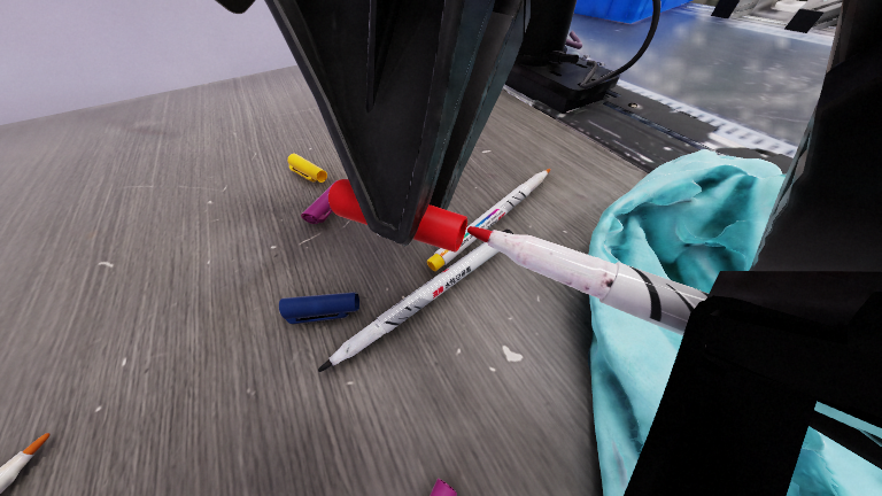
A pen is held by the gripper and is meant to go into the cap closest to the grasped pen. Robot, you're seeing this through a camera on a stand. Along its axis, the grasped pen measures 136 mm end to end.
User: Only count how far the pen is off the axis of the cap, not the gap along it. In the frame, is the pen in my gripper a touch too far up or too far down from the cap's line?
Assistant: up
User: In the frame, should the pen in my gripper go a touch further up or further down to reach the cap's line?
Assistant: down
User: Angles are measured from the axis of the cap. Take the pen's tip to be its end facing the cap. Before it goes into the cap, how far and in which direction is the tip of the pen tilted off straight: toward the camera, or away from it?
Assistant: 8° away from the camera
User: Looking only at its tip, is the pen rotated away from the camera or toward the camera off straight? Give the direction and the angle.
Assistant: Away from the camera, 8°
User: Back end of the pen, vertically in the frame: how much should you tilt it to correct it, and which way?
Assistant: 4°, up
